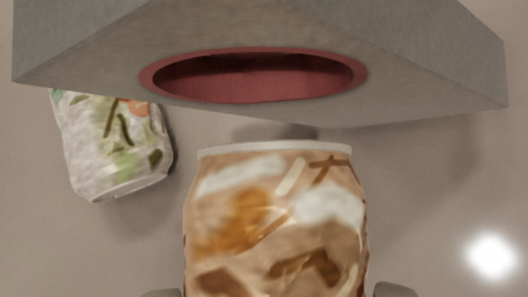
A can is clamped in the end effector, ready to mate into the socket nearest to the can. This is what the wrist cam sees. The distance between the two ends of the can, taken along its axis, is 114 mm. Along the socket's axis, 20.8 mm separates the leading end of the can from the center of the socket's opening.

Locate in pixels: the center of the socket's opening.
(254, 82)
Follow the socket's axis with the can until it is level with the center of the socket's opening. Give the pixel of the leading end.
(272, 92)
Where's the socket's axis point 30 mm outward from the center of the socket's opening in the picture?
(256, 174)
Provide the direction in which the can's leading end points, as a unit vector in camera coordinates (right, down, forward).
[-0.03, -0.99, 0.11]
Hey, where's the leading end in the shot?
(273, 149)
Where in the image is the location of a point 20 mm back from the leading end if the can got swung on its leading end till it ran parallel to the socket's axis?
(275, 205)
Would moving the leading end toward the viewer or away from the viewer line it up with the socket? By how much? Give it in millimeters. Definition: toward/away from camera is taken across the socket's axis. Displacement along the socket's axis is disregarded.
toward, 16 mm
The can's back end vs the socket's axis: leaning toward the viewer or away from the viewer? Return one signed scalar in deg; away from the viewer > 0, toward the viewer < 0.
-1
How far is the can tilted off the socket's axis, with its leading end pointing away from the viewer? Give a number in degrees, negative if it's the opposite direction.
1
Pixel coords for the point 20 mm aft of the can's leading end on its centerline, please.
(275, 205)
